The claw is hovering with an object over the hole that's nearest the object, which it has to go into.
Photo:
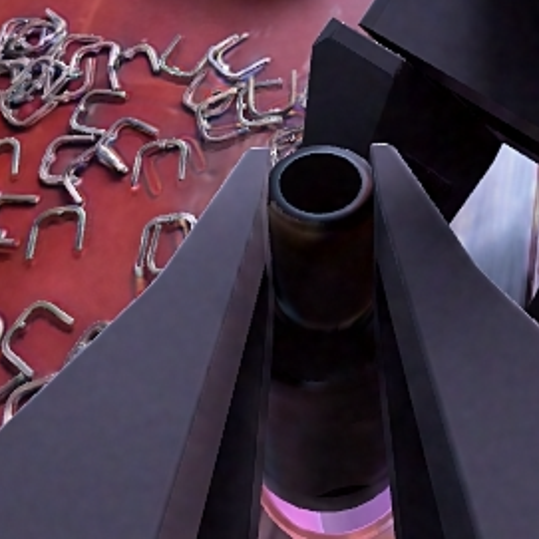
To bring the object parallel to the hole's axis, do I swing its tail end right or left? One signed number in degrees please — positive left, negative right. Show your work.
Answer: Lower end at (328, 421)
50 mm back along its center line: (320, 197)
If it were straight, that would be at (247, 296)
The difference has a component of 63.9 px right
At about 8.07 px/mm, that's 63.9 / 8.07 = 7.9 mm
Its tail end leans asin(7.9 / 50) = 9° that way, so its lower end points left
Final answer: 9

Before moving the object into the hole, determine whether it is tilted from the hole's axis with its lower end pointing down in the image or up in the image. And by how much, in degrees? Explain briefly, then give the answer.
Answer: Lower end at (328, 421)
50 mm back along its center line: (320, 197)
If it were straight, that would be at (247, 296)
The difference has a component of 102.8 px up in the image
At about 7.92 px/mm, that's 102.8 / 7.92 = 13.0 mm
Its tail end leans asin(13.0 / 50) = 15° that way, so its lower end points down in the image
Final answer: down, 15°
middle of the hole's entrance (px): (336, 430)
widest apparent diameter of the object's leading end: 175 px
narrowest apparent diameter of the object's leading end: 170 px
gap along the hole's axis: 5.1 mm
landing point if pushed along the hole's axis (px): (333, 430)
